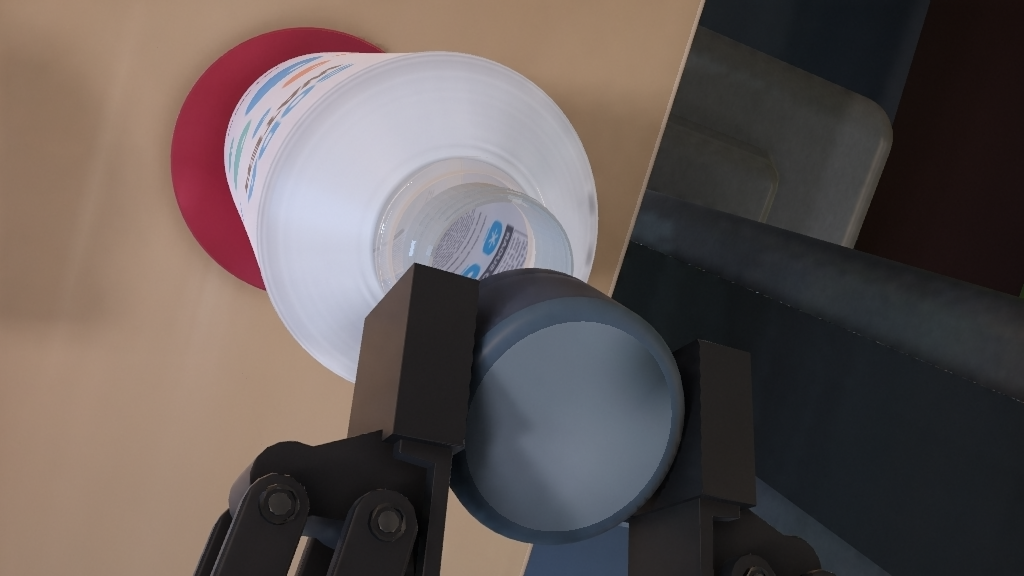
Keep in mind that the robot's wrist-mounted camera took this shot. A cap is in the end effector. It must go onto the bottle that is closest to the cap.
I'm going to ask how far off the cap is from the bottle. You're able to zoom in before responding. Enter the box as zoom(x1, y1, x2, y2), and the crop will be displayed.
zoom(290, 50, 800, 560)
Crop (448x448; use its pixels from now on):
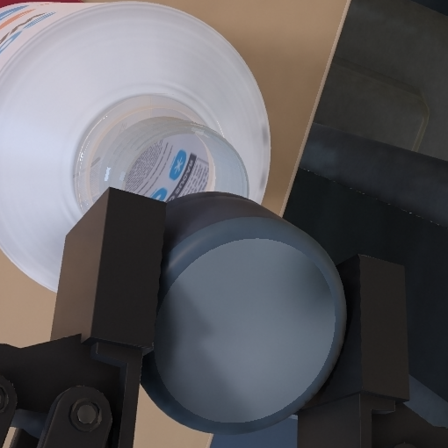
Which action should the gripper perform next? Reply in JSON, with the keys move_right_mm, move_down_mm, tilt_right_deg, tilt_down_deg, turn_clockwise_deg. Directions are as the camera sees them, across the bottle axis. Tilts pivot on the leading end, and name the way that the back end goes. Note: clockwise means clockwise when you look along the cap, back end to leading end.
{"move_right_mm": 5.0, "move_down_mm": -8.9, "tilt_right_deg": 1, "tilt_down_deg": 1, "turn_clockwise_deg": 0}
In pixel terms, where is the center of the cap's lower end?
(204, 291)
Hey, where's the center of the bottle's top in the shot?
(185, 196)
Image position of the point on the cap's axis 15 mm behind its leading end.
(240, 325)
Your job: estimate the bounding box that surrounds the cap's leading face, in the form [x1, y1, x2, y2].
[103, 191, 299, 387]
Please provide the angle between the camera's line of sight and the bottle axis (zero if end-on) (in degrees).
22°
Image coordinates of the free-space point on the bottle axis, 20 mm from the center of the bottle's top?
(224, 223)
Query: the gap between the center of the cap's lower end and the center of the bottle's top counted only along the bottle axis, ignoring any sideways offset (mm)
24.9 mm
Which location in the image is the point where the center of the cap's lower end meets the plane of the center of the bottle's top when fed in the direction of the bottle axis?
(158, 247)
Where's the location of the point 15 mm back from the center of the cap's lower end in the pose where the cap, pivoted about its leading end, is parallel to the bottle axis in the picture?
(241, 327)
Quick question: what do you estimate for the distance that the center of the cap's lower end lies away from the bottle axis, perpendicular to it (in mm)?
10.2 mm
